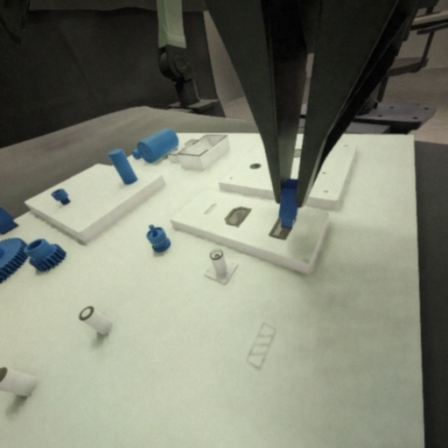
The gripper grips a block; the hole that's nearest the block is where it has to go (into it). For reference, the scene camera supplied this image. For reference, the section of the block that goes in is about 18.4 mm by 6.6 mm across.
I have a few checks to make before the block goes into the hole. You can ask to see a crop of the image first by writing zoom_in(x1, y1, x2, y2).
zoom_in(230, 160, 350, 280)
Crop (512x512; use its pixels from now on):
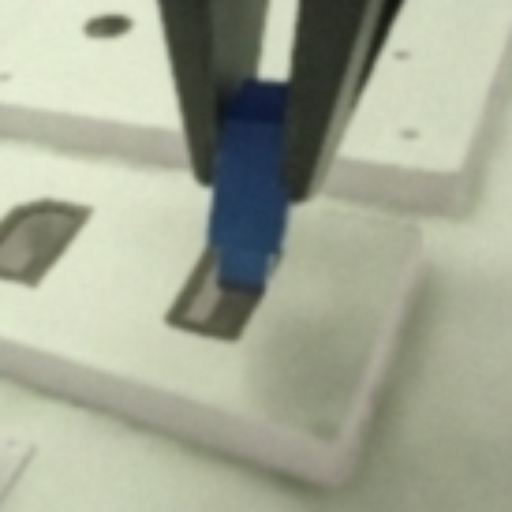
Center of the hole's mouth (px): (225, 284)
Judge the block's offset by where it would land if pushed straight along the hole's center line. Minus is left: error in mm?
4 mm
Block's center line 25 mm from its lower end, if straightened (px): (257, 101)
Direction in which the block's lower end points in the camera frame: [0.15, 0.71, 0.69]
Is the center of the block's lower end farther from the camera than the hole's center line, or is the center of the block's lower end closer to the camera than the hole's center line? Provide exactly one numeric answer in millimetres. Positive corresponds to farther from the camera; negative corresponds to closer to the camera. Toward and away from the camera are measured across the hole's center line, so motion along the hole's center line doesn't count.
-7
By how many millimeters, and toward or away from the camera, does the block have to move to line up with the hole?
7 mm away from the camera.
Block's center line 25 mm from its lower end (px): (267, 105)
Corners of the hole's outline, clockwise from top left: (224, 243), (267, 252), (226, 329), (180, 317)
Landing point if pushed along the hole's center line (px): (250, 316)
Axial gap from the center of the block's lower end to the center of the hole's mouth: 14 mm
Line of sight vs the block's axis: 47°
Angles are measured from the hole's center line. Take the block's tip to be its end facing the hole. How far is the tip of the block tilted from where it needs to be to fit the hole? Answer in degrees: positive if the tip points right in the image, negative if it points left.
-3°
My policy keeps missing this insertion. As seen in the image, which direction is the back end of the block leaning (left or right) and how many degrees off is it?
Right, 3 degrees
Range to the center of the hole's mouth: 14.7 cm
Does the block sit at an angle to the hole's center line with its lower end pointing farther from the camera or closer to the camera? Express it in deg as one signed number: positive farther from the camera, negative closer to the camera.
2
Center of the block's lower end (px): (252, 249)
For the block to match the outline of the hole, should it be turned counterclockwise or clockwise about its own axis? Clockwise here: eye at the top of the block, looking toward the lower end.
Clockwise
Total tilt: 3°
